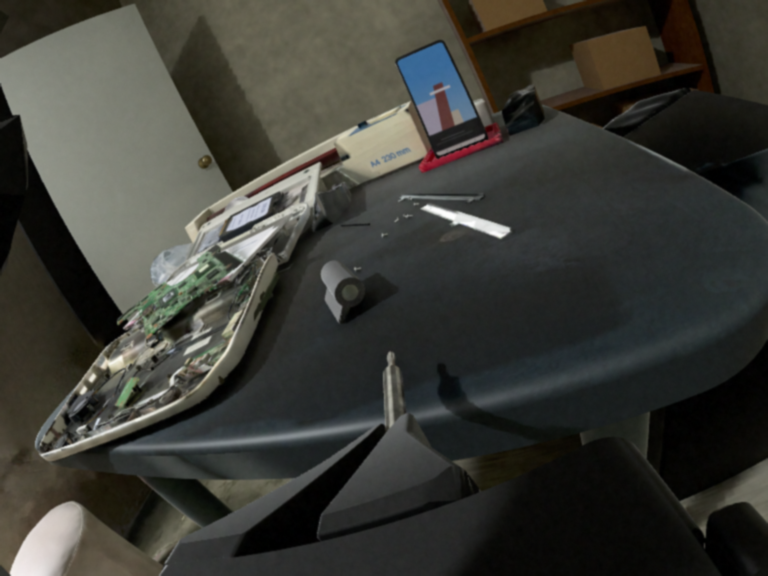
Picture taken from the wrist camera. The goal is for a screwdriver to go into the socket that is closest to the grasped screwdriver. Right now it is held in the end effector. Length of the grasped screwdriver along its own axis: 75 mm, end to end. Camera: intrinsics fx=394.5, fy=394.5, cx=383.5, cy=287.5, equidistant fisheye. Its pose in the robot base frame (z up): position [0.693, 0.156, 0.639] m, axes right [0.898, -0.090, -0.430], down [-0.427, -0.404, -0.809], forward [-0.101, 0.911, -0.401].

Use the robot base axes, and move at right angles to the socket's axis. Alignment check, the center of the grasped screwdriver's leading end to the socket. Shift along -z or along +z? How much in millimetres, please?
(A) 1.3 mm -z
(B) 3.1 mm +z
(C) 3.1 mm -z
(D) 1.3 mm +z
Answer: A

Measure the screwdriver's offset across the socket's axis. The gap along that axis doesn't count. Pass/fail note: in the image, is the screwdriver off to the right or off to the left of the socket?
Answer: Off to the left

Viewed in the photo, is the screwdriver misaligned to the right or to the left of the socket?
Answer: Left

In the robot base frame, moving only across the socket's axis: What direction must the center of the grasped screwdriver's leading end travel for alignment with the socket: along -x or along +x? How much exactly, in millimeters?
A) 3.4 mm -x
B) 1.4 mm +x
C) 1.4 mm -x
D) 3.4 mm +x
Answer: D

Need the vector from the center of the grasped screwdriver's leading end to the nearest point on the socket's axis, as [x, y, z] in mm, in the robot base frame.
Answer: [3.4, 0.9, -1.3]

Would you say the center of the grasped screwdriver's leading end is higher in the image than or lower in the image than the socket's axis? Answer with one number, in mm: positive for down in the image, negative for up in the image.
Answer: 0.4

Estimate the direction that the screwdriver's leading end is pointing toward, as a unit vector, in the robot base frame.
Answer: [0.04, 1.00, -0.05]

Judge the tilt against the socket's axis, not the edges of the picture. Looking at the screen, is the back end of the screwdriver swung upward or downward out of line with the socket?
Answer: downward

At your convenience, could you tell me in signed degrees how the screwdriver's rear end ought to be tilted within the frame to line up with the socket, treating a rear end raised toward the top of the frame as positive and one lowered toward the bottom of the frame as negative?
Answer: +5°

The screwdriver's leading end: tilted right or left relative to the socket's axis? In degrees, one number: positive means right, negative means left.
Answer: 17
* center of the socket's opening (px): (350, 292)
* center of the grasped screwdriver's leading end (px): (390, 352)
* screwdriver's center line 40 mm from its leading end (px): (395, 416)
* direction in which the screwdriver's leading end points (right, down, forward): [-0.03, -0.38, 0.93]
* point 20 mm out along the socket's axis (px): (358, 303)
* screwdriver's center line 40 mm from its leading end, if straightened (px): (432, 403)
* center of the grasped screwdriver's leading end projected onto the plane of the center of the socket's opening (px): (343, 293)
